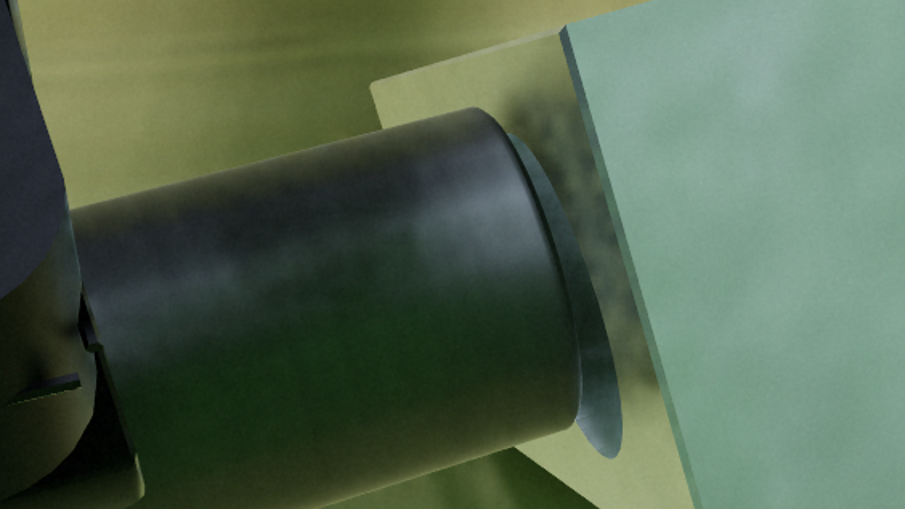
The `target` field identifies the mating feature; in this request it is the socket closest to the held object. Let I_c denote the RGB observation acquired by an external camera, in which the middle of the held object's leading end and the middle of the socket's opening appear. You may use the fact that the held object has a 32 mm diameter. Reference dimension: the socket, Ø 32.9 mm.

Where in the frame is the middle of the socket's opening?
(557, 298)

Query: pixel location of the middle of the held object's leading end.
(522, 269)

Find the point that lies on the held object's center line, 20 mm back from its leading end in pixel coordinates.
(319, 327)

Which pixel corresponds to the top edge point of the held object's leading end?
(473, 107)

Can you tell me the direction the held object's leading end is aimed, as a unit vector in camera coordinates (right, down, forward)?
[0.91, -0.30, 0.29]

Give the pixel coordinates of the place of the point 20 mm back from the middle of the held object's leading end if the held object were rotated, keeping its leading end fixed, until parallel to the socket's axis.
(320, 332)

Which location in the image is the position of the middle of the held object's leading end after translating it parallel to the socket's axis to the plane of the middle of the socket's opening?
(546, 261)

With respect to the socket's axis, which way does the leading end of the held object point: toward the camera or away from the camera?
Away
